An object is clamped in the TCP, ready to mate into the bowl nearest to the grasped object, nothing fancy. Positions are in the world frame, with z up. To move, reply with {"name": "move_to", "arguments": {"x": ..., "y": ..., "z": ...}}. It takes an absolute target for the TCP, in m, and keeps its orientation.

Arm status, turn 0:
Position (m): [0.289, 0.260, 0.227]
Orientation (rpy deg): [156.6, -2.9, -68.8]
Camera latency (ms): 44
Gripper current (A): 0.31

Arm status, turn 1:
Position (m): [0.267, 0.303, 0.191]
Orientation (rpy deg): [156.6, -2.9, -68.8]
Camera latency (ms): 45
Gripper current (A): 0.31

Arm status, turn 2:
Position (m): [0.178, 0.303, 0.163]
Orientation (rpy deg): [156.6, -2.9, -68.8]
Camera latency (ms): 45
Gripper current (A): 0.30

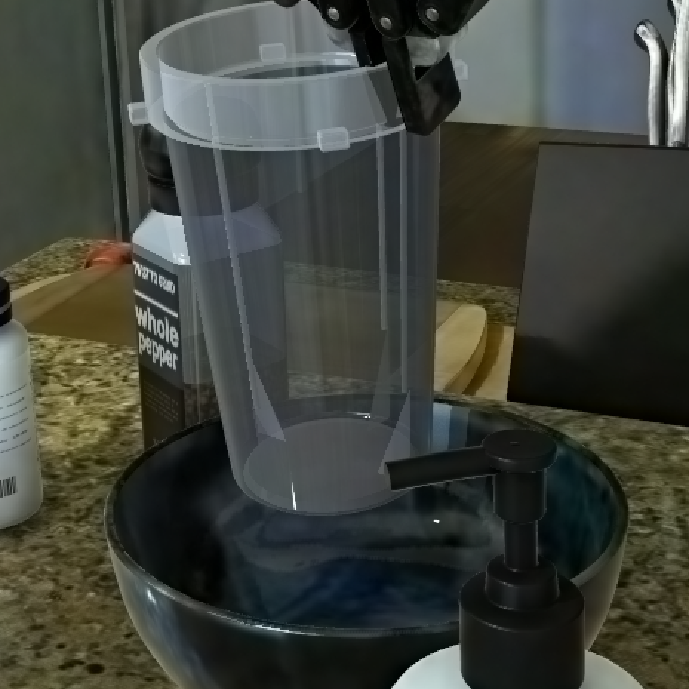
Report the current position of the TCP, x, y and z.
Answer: [0.178, 0.303, 0.163]
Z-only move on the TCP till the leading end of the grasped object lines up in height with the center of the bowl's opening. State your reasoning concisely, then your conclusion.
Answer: Now at [0.178, 0.303, 0.163]
Move by [0.000, 0.000, -0.004]
x: 0.178 + 0.000 = 0.178
y: 0.303 + 0.000 = 0.303
z: 0.163 - 0.004 = 0.159
Answer: {"name": "move_to", "arguments": {"x": 0.178, "y": 0.303, "z": 0.159}}
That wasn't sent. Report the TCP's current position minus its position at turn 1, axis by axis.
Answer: [-0.089, 0.000, -0.028]
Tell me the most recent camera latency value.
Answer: 45 ms
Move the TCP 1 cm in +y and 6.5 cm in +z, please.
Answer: {"name": "move_to", "arguments": {"x": 0.178, "y": 0.313, "z": 0.228}}
